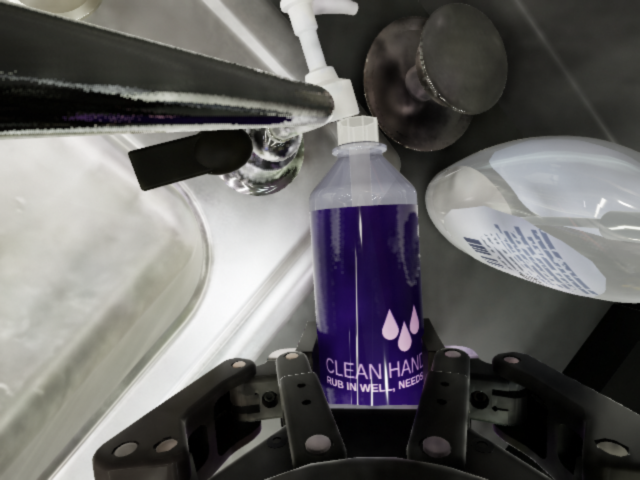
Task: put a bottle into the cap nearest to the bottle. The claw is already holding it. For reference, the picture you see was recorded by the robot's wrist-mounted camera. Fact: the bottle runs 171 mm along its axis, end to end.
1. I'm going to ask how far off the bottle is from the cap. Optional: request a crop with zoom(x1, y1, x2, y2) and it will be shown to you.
zoom(260, 80, 450, 270)
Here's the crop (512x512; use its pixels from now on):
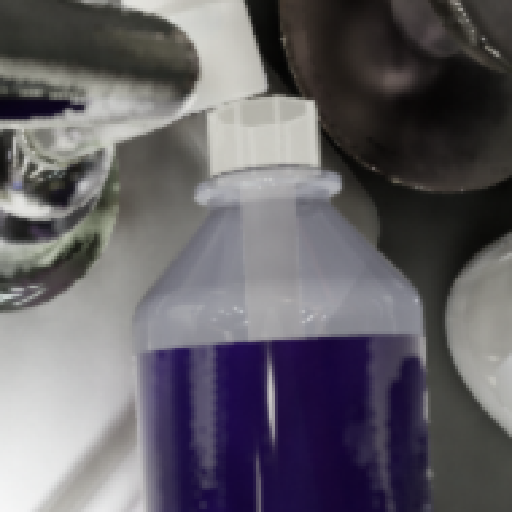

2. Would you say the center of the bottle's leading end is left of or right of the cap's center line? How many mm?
10.3 mm right

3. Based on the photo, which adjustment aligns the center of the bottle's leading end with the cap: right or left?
Left

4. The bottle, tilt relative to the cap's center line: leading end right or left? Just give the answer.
Right

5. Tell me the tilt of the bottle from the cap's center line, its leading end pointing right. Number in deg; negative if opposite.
12

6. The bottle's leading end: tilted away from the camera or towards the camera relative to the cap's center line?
Away

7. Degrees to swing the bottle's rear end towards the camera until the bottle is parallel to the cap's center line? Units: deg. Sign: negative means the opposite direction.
-15
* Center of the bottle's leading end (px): (263, 113)
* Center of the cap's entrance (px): (197, 113)
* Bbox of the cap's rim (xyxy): [138, 93, 256, 132]
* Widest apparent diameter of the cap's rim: 124 px
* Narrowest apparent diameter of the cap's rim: 3 px
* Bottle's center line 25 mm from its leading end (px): (271, 265)
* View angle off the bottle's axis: 75 degrees
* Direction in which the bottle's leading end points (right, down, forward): [-0.06, -1.00, -0.03]
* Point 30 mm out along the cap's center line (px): (247, 289)
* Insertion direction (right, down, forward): [-0.29, -0.92, -0.26]
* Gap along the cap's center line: 3.2 mm
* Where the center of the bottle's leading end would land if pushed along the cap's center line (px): (257, 93)
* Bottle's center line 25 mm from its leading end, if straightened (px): (302, 260)
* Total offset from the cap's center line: 10.5 mm
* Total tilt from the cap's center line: 20 degrees
